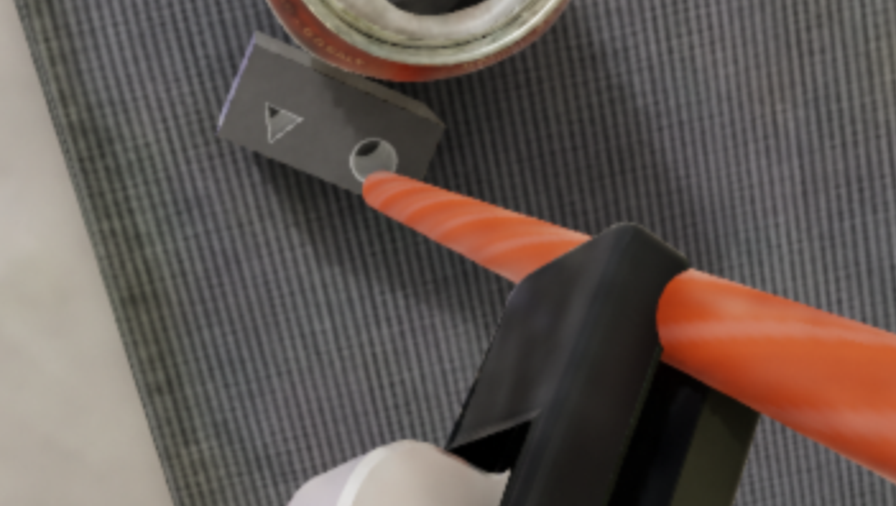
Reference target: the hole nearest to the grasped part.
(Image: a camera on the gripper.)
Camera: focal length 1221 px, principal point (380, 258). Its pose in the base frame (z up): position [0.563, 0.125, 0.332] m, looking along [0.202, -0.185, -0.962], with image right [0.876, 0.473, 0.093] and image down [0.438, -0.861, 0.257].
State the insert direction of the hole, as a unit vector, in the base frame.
[0.00, 0.00, -1.00]

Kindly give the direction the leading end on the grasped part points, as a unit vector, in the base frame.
[0.00, -0.15, -0.99]

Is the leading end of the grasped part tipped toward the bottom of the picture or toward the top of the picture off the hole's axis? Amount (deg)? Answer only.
down, 8°

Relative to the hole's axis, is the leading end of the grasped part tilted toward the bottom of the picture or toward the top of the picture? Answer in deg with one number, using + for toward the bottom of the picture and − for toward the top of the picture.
+8

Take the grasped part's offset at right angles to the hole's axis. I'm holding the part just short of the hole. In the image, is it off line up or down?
down

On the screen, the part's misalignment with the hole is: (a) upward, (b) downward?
(b) downward

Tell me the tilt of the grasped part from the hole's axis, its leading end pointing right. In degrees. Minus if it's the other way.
-4

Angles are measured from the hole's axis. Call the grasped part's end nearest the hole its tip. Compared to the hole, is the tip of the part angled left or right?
Left.

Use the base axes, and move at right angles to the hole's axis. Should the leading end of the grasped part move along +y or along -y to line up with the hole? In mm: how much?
+y, 1.7 mm

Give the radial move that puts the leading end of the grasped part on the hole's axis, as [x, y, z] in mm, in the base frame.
[-0.3, 1.7, 0.0]

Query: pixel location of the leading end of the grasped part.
(381, 189)

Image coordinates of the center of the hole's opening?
(373, 161)

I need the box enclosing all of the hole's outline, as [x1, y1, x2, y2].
[352, 140, 394, 182]

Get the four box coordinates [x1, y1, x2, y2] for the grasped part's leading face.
[361, 170, 400, 209]

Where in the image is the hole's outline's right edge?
(394, 161)

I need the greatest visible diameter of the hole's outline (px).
42 px

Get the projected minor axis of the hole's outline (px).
41 px

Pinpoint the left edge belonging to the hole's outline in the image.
(352, 161)

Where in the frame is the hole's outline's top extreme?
(373, 140)

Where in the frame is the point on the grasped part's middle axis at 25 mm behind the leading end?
(401, 198)

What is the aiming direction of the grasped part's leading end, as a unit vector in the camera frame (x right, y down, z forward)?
[-0.16, -0.12, 0.98]

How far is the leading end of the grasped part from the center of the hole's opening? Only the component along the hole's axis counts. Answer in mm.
Unclear from nearly end-on: about 3 to 34 mm. A side view would settle it.

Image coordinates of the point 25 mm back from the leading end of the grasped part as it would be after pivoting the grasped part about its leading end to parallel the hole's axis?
(392, 215)

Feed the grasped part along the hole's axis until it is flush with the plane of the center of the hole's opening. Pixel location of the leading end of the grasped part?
(371, 168)
